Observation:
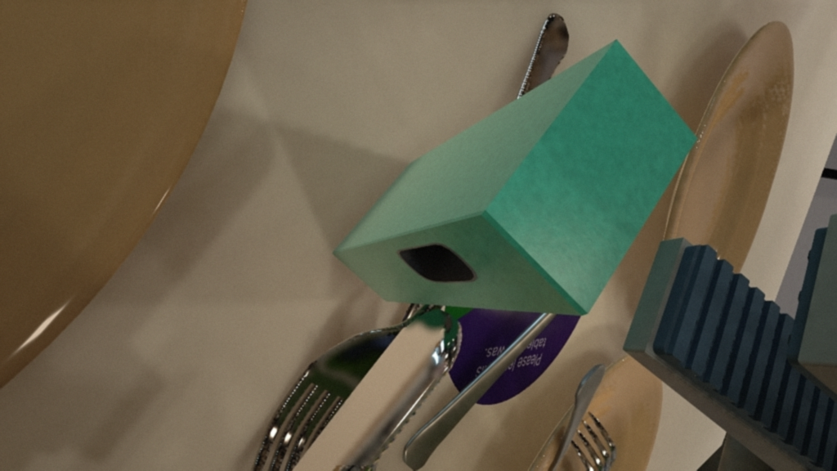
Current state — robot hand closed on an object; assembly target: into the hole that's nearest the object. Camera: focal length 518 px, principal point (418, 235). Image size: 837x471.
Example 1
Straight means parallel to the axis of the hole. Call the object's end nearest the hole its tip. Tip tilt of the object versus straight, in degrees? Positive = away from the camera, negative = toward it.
-9°
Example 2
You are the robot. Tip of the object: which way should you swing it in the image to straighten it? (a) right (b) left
b
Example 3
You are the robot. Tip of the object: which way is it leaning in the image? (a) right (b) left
a
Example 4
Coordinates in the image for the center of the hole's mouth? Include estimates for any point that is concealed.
(434, 264)
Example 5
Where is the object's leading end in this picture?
(450, 316)
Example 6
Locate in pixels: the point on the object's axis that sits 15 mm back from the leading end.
(395, 383)
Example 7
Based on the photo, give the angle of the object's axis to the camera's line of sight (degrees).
85
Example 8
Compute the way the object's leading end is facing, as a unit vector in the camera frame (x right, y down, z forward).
[0.64, -0.75, 0.17]
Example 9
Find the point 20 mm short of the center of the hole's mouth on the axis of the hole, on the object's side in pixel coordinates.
(366, 353)
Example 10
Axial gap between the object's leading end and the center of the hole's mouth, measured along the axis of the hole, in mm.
6 mm
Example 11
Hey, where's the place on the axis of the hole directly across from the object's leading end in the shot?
(415, 289)
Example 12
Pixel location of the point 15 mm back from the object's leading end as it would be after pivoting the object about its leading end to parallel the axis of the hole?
(398, 386)
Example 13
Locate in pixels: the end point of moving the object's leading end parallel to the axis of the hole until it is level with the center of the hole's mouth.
(468, 290)
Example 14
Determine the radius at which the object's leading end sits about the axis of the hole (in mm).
8
